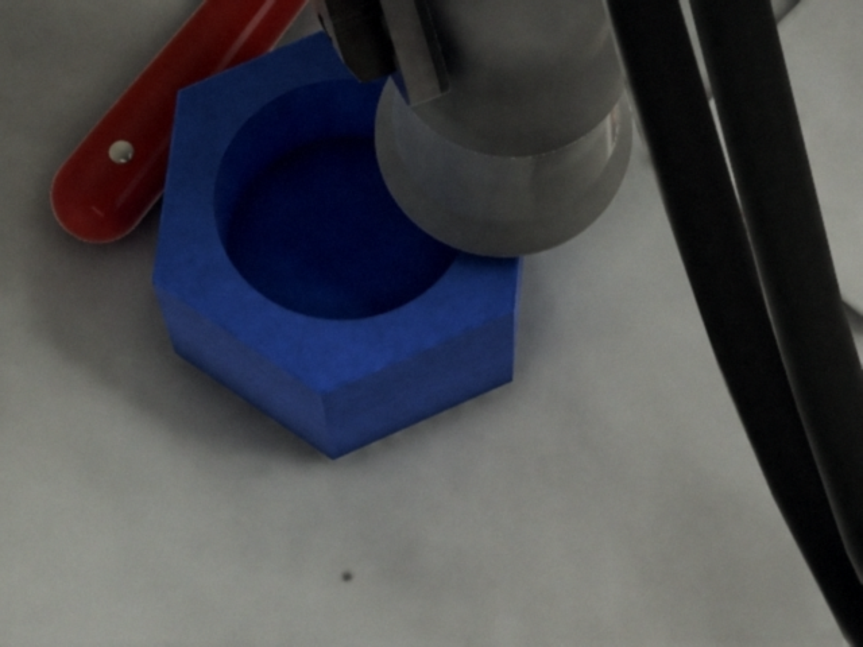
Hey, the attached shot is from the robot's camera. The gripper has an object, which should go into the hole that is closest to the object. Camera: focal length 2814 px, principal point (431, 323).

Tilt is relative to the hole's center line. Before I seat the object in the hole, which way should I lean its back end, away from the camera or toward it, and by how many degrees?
Away from the camera, by 4.2 degrees.
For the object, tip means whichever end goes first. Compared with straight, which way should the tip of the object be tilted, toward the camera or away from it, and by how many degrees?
Toward the camera, 4.2°
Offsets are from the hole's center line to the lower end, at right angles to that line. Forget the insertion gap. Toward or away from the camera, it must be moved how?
Toward the camera
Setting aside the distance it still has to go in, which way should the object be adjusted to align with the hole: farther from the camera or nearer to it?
Nearer
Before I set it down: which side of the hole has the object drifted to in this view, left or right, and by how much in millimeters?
Right, 28.2 millimeters
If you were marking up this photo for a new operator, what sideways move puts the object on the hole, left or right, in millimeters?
Left, 28.2 mm
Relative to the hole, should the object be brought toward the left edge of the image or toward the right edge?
It should be brought toward the left edge.
